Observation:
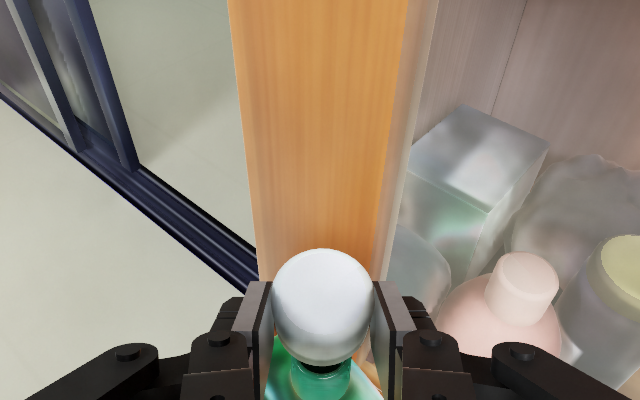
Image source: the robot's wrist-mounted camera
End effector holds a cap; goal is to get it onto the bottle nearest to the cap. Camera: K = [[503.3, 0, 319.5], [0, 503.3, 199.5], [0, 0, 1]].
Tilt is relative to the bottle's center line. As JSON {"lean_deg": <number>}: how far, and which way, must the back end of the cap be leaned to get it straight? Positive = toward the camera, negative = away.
{"lean_deg": -13}
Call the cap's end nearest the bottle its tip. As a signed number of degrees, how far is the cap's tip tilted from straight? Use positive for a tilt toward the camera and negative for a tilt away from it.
-13°
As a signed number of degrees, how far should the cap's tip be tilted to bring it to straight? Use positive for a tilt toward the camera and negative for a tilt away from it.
+13°
